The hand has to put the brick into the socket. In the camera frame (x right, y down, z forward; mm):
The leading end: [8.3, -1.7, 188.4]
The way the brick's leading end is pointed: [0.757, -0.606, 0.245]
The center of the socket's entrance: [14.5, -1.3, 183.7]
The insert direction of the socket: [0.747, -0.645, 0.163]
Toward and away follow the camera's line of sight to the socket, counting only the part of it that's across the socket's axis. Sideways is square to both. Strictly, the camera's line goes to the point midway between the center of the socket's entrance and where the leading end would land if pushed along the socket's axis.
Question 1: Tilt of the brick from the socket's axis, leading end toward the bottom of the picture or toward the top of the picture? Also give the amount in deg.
2° down

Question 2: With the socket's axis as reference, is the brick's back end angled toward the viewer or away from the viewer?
Toward

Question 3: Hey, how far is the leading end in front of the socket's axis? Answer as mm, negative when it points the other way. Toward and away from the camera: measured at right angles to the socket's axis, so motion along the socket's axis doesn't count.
-5

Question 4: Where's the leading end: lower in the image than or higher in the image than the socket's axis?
Higher
